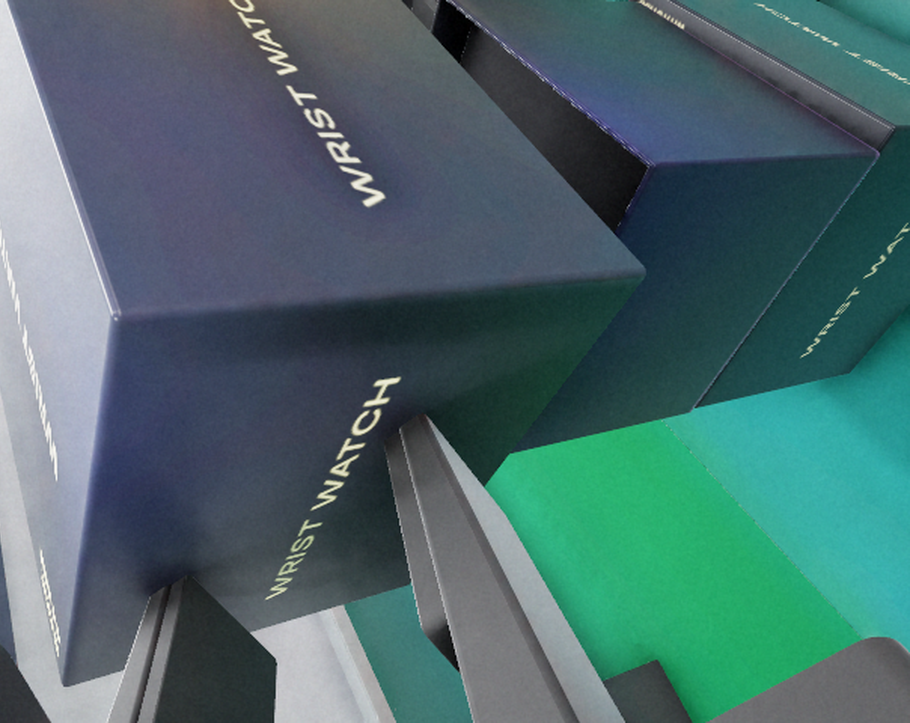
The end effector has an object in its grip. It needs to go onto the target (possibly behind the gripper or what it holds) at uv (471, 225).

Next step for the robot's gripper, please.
Tilt the object's back end 4° further from the camera, pivoting on its leading end. Roll it 5° anticlockwise, as seen from its back end. Move the object 12 mm toward the top of the picture and 30 mm further from the camera. Then push it straight on.
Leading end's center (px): (390, 286)
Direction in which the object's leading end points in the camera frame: [0.87, -0.11, 0.47]
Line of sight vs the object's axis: 57°
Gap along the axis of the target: 42 mm
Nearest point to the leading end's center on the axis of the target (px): (326, 236)
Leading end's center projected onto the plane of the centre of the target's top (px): (549, 268)
